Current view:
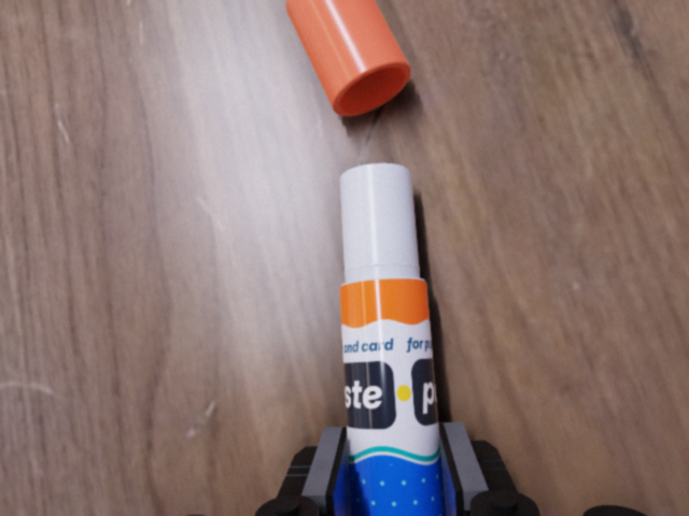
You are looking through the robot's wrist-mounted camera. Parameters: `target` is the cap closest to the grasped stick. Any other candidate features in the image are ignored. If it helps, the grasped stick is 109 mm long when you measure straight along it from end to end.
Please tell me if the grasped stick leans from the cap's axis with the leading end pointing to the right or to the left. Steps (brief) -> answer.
Leading end at [375, 176]
50 mm back along its center line: [387, 352]
If it were straight, that would be at [452, 335]
The difference has a component of 64.4 px to the left
At about 3.69 px/mm, that's 64.4 / 3.69 = 17.5 mm
Its rear end leans asin(17.5 / 50) = 20° that way, so its leading end points to the right
So: Right
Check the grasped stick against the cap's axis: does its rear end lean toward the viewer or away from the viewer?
Toward
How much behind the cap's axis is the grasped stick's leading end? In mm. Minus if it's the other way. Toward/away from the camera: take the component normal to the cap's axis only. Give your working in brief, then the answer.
Leading end at [375, 176], cap at [372, 91]
Gap along the axis ≈ 22.8 mm
Pushed straight in, it lands at [343, 109]
Its miss has a component of 1.9 px away from the viewer
Scale that way ≈ 1.46 px/mm
Offset = 1.9 / 1.46 = 1.3 mm
So: 1.3
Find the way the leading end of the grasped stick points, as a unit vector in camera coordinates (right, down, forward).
[-0.05, -0.98, 0.20]
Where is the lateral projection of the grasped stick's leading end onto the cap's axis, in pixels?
[406, 159]
